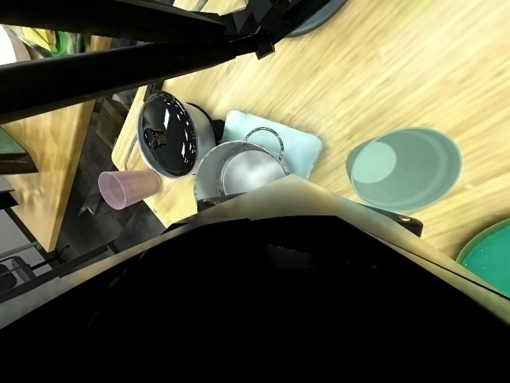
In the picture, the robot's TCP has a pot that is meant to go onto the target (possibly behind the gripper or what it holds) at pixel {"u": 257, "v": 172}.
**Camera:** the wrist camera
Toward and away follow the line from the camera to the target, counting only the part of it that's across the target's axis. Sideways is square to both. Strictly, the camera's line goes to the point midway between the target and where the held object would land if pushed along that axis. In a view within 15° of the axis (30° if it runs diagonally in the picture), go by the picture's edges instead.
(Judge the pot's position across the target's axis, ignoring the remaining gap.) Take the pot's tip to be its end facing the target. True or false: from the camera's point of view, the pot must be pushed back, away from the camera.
False

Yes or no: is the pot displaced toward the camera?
No

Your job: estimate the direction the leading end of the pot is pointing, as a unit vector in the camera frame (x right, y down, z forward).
[0.25, -0.29, 0.92]

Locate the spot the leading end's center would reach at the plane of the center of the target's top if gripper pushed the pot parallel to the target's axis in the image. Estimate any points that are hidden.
(257, 181)

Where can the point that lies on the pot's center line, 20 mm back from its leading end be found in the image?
(249, 188)

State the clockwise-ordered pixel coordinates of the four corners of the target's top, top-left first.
(228, 106), (326, 138), (283, 230), (209, 195)

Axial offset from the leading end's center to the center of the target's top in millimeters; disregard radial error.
Can't tell exactly from this far: roughly 13 to 38 mm. A closer look would help.

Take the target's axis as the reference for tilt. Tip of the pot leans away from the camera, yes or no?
Yes

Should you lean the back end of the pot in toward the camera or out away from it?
away

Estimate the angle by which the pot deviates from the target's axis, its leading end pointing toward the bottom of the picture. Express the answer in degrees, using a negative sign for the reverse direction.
-3

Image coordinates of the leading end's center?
(253, 184)

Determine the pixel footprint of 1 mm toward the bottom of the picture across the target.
0.6
